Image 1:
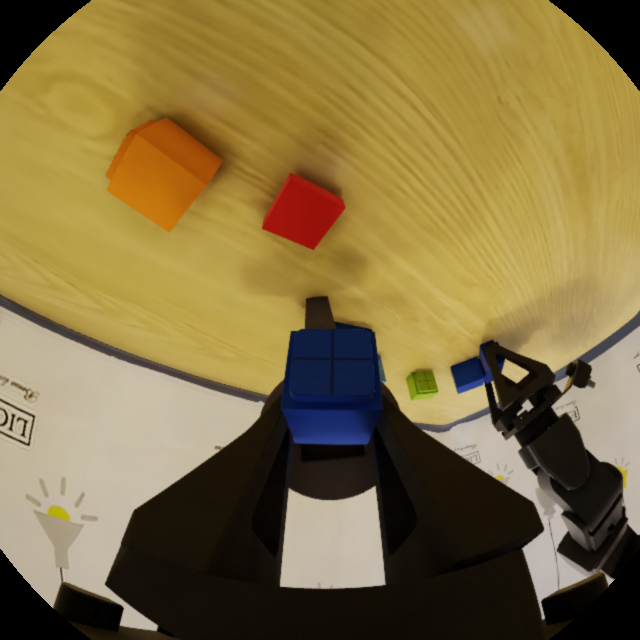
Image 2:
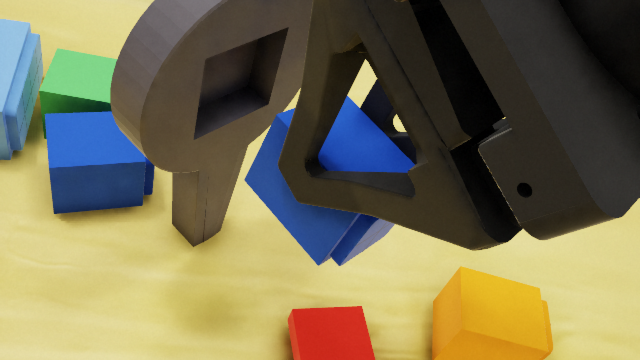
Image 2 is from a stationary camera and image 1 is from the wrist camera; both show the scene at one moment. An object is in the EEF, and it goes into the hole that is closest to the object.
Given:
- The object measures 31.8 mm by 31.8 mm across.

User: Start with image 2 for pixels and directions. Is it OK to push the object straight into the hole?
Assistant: No. Tilt the object's tail end 5° toward the top of the picture and 3° nearer to the camera, pivoting on its leading end. Twist it 7° anticlockwise, as seen from its tail end. Then slide it straight in.
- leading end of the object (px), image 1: x=331, y=411
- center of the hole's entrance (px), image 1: x=330, y=426
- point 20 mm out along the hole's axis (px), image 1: x=329, y=416
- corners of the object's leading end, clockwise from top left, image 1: x=299, y=381, x=364, y=381, x=367, y=444, x=294, y=443
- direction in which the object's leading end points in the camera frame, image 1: [0.03, 0.68, 0.74]
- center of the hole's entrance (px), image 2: x=240, y=84
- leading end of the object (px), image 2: x=293, y=135
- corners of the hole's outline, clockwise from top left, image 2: x=205, y=58, x=288, y=26, x=268, y=104, x=193, y=140
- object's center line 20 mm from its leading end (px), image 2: x=332, y=177
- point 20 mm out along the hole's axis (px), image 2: x=279, y=119
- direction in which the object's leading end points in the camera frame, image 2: [-0.65, -0.71, 0.28]
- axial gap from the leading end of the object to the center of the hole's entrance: 28.2 mm
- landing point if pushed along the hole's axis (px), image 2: x=238, y=85
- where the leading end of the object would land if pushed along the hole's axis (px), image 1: x=332, y=426
